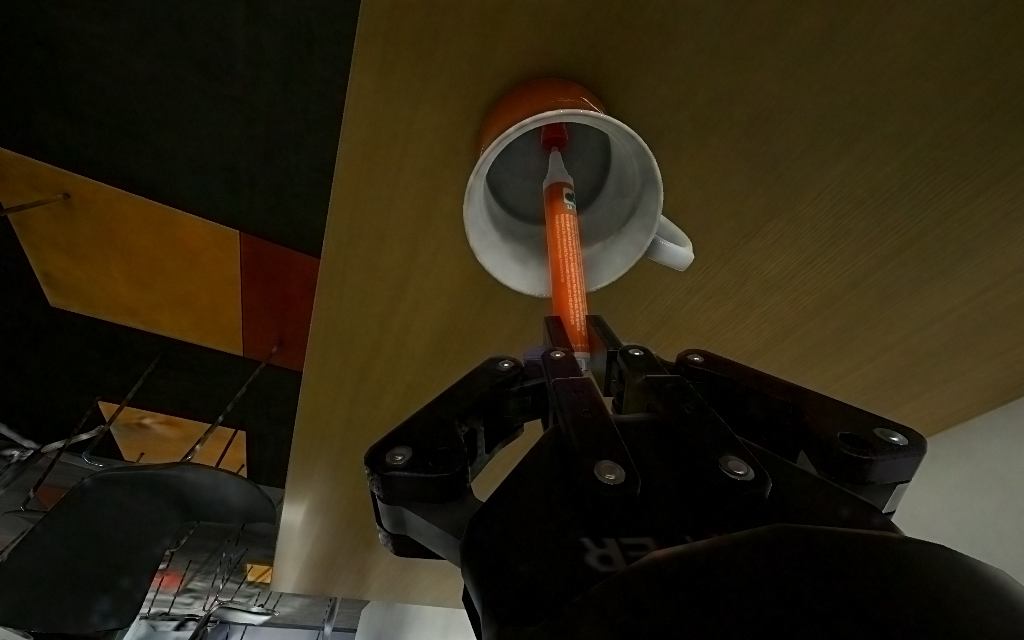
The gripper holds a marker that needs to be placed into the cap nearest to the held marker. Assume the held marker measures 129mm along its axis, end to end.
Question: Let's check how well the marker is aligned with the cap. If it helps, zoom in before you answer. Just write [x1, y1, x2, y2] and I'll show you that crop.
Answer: [490, 120, 590, 220]
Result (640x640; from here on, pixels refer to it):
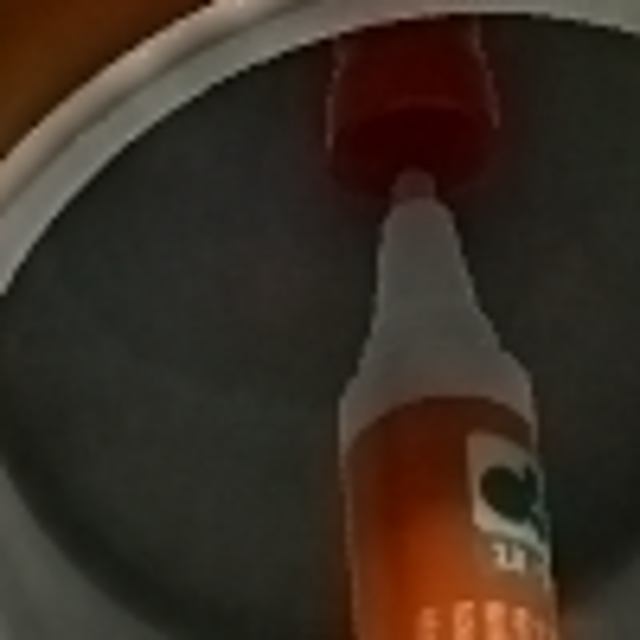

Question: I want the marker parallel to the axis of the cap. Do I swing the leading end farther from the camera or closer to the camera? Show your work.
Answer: If it were straight, the marker would be seen about 56° from end-on
It's seen about 46° from end-on
Its tail end leans 56 - 46 = 10° closer to the camera, so its leading end points farther from the camera
=> closer
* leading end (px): (412, 179)
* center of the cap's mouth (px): (413, 153)
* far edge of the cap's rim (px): (415, 197)
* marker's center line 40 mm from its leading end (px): (448, 555)
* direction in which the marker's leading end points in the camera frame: [-0.04, -0.95, 0.32]

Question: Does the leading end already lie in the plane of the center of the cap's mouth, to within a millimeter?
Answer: yes
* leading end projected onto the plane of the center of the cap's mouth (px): (412, 169)
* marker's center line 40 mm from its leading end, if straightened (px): (437, 599)
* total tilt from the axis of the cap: 10°
